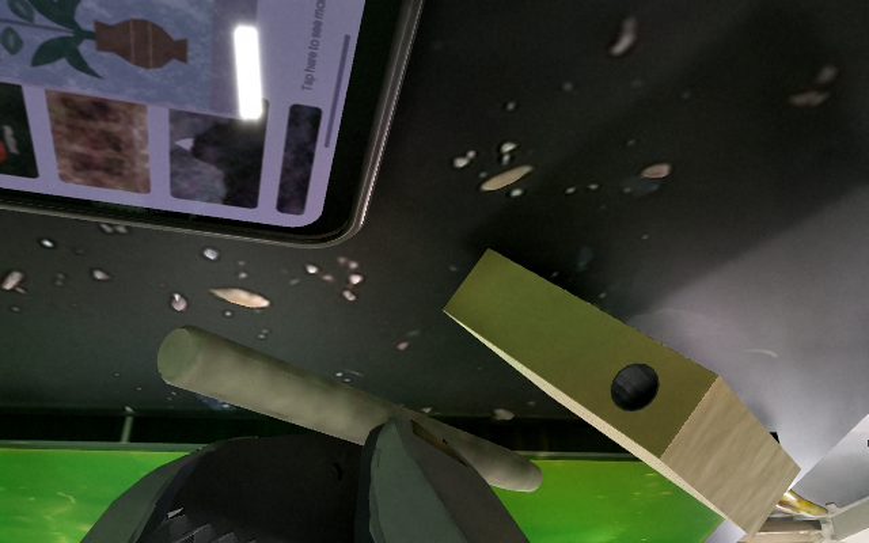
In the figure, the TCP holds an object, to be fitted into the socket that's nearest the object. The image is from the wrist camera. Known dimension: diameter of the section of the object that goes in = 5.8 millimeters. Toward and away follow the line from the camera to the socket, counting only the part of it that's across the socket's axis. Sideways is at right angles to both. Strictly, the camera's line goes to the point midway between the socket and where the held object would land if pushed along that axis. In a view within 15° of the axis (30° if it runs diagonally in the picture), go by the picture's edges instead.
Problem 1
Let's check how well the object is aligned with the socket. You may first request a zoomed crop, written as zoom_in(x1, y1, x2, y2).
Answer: zoom_in(420, 243, 720, 543)
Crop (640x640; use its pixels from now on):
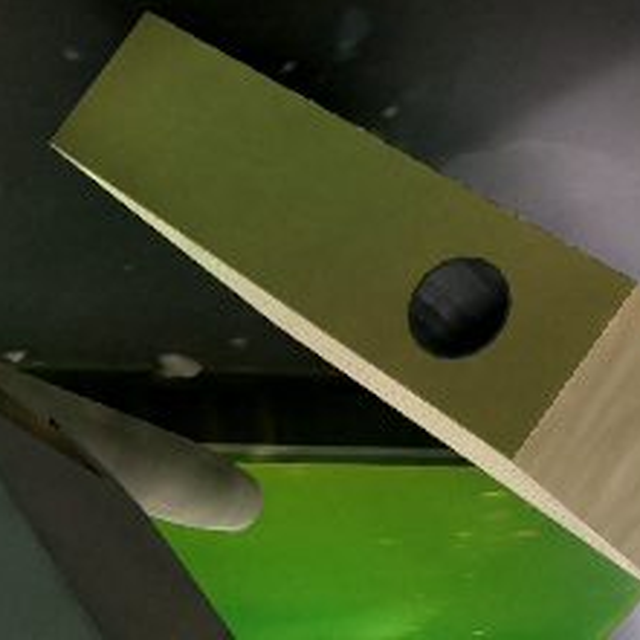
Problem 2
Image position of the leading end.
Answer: (248, 504)
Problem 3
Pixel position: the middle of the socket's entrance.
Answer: (458, 307)
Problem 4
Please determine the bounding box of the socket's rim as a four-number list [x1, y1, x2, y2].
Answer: [411, 260, 506, 354]
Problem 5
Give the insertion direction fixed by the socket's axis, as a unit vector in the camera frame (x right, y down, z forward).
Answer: [0.57, 0.48, 0.67]
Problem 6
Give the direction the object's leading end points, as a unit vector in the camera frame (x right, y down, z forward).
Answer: [0.57, 0.35, 0.75]
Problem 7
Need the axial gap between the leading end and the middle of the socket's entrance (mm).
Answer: 11 mm
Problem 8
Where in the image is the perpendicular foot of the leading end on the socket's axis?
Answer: (397, 249)
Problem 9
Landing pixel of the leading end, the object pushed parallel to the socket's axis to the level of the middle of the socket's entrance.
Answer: (318, 550)
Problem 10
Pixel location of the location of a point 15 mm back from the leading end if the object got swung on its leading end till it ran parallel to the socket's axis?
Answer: (140, 434)
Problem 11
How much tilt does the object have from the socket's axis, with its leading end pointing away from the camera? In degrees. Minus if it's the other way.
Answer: 7
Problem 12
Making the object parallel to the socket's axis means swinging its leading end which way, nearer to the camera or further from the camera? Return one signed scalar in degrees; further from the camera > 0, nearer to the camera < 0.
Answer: -7
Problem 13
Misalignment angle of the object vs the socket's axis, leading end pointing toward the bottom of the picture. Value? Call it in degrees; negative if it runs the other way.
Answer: -6
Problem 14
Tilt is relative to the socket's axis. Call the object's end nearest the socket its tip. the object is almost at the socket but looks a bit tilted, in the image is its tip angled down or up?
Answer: its tip is angled up.
